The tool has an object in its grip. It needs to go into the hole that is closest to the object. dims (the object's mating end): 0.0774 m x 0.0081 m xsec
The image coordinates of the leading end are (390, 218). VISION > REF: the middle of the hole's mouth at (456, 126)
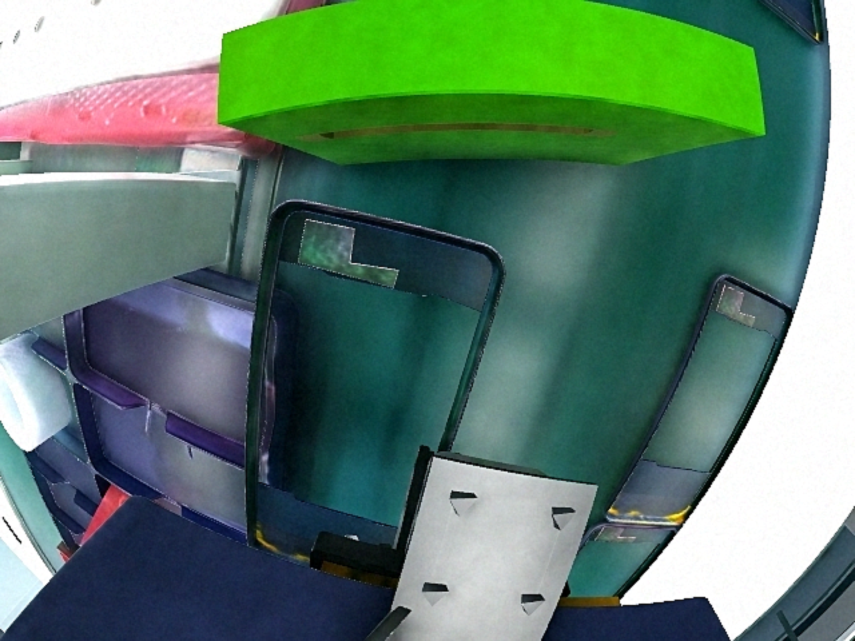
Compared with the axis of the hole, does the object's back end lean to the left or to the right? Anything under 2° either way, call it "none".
Left
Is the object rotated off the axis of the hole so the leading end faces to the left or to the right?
Right
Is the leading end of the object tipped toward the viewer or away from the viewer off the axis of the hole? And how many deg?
1.4° away
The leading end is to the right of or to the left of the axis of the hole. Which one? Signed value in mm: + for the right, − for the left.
-20.2
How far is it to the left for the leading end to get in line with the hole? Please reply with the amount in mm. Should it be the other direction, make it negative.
-20.2
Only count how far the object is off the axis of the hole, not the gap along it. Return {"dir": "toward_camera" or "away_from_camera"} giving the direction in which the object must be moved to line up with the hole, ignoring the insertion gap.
{"dir": "toward_camera"}
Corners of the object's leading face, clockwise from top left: (284, 196), (294, 198), (496, 245), (499, 247)
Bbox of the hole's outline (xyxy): [317, 129, 594, 139]
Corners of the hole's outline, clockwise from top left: (317, 134), (594, 129), (584, 135), (328, 139)
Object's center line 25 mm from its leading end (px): (372, 295)
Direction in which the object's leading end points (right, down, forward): [0.24, -0.94, -0.24]
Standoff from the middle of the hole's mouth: 26.3 mm
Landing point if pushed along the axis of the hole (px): (387, 135)
